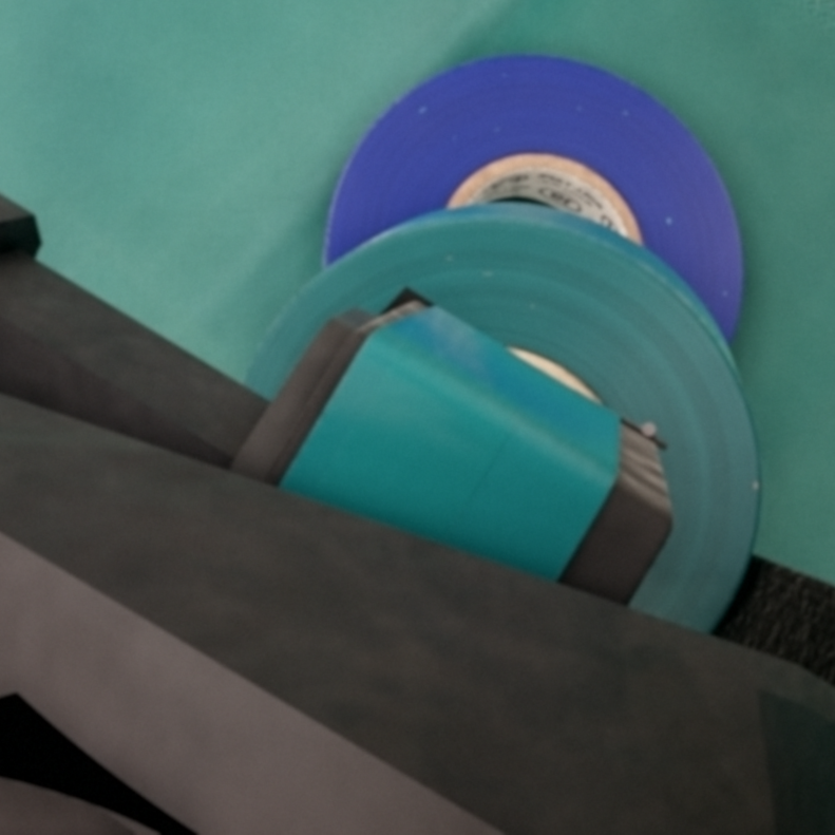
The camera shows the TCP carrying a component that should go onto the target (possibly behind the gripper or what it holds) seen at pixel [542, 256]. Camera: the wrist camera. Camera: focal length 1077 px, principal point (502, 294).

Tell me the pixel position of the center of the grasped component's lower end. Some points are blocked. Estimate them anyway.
(504, 439)
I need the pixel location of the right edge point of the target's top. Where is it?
(745, 264)
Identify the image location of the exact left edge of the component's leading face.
(275, 414)
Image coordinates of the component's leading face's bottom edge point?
(515, 657)
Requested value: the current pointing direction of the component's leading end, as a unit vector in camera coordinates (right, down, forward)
[0.12, -0.19, 0.97]
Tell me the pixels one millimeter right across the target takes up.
5.6
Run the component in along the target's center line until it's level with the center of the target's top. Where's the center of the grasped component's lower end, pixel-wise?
(480, 445)
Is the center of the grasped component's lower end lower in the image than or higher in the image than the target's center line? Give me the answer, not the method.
Lower
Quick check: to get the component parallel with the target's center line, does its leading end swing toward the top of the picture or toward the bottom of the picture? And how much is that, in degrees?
21.1 degrees down
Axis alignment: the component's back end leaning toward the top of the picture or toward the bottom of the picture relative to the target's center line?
Down
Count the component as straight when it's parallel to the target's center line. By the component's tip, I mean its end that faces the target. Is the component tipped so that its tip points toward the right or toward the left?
Its tip points toward the right.
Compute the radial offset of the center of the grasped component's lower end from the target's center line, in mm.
34.5
